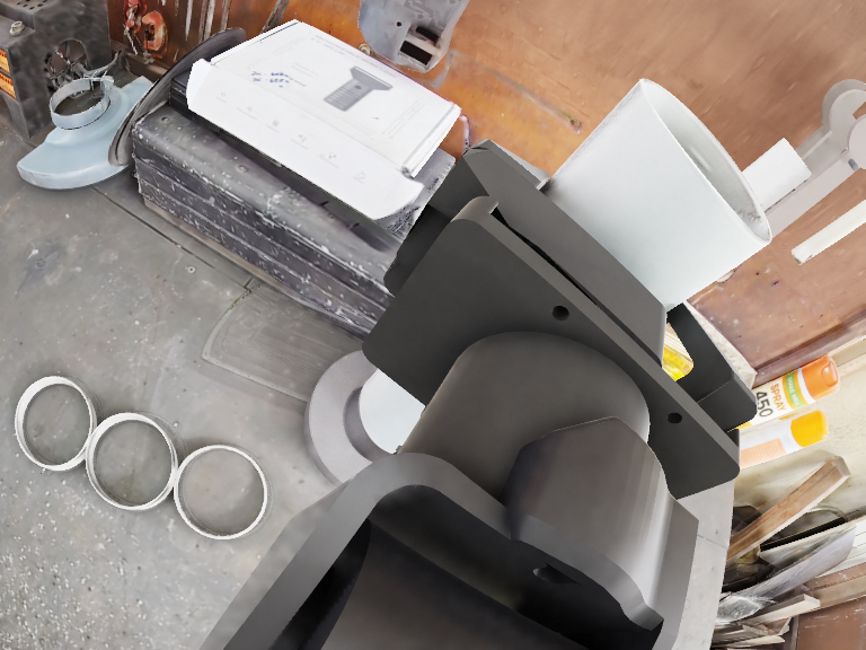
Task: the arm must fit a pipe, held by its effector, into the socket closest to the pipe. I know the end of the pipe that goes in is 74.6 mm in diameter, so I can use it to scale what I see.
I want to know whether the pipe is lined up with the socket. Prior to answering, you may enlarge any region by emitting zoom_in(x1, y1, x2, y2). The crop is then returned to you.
zoom_in(330, 320, 510, 500)
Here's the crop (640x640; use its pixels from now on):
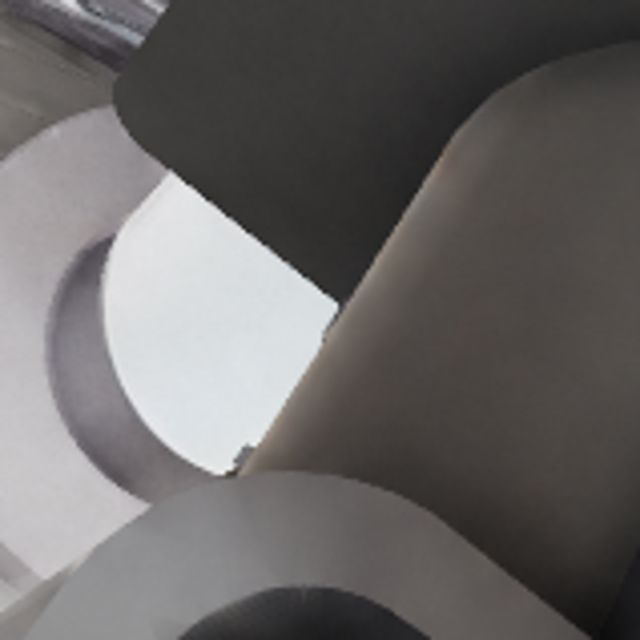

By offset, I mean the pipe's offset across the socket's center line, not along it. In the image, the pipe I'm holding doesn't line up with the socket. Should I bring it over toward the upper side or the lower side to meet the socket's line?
lower

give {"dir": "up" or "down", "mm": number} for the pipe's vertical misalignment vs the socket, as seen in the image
{"dir": "up", "mm": 7}

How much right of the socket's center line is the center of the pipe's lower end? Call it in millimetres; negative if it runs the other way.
9

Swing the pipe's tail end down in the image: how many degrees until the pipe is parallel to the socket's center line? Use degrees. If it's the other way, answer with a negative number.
2.1
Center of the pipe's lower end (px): [248, 325]
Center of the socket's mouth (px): [201, 356]
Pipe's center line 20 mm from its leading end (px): [281, 300]
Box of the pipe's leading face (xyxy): [96, 176, 389, 482]
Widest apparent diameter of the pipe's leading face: 317 px
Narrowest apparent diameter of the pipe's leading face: 279 px
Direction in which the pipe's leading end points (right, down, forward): [-0.43, 0.45, 0.79]
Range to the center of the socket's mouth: 37.2 cm
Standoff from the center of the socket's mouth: 6 mm
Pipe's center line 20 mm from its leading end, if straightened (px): [279, 302]
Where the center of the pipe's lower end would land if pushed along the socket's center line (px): [239, 331]
